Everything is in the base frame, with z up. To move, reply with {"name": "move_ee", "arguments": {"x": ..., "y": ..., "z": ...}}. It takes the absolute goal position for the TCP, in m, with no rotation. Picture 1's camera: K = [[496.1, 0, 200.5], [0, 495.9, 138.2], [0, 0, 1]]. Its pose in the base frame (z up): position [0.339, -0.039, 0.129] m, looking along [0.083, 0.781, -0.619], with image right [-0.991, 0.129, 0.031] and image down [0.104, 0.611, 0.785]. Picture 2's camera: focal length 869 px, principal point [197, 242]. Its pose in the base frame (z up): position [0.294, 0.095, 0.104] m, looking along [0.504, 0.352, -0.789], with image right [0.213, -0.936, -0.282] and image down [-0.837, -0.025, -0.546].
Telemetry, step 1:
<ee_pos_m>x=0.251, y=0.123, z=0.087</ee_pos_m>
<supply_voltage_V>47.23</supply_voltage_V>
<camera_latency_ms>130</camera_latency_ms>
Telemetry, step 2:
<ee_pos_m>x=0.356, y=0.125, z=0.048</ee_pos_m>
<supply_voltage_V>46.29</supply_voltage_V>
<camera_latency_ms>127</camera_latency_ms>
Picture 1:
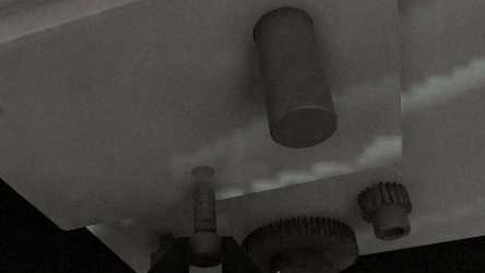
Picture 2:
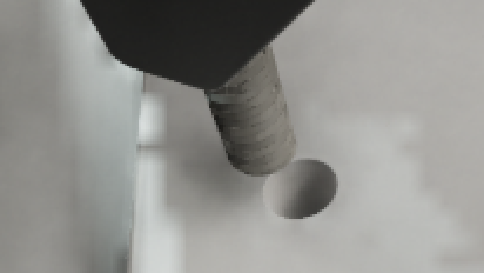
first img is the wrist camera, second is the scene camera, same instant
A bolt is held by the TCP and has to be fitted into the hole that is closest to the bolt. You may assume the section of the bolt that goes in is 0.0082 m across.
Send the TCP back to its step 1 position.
{"name": "move_ee", "arguments": {"x": 0.251, "y": 0.123, "z": 0.087}}
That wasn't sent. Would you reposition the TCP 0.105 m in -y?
{"name": "move_ee", "arguments": {"x": 0.356, "y": 0.020, "z": 0.048}}
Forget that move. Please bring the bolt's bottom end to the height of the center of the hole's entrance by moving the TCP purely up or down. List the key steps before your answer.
Now at x=0.356, y=0.125, z=0.048
Move by x=0.000, y=0.000, z=-0.007
x: 0.356 + 0.000 = 0.356
y: 0.125 + 0.000 = 0.125
z: 0.048 - 0.007 = 0.041
Answer: {"name": "move_ee", "arguments": {"x": 0.356, "y": 0.125, "z": 0.041}}
